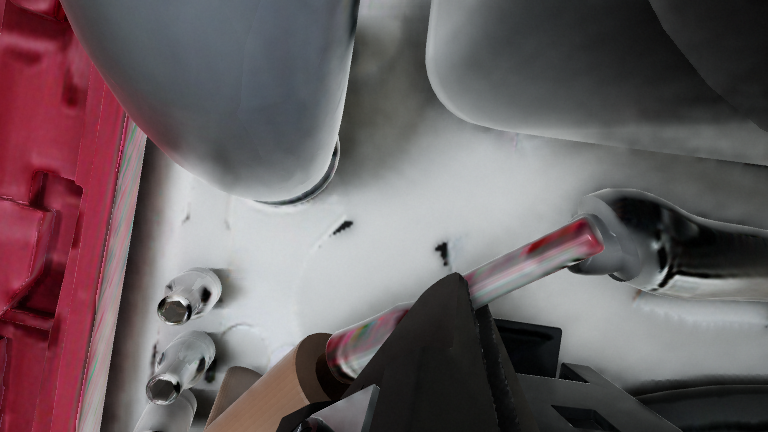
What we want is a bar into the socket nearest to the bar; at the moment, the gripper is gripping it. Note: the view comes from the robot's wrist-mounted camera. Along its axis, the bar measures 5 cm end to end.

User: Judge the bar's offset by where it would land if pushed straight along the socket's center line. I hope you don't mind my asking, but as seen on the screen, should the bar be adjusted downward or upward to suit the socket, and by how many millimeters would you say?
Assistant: Downward, 2 mm

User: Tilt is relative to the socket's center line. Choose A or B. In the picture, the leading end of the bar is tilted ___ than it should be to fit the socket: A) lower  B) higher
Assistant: B

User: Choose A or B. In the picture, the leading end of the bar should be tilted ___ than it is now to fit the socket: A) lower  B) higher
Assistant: A

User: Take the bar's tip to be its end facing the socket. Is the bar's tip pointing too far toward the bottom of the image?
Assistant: No
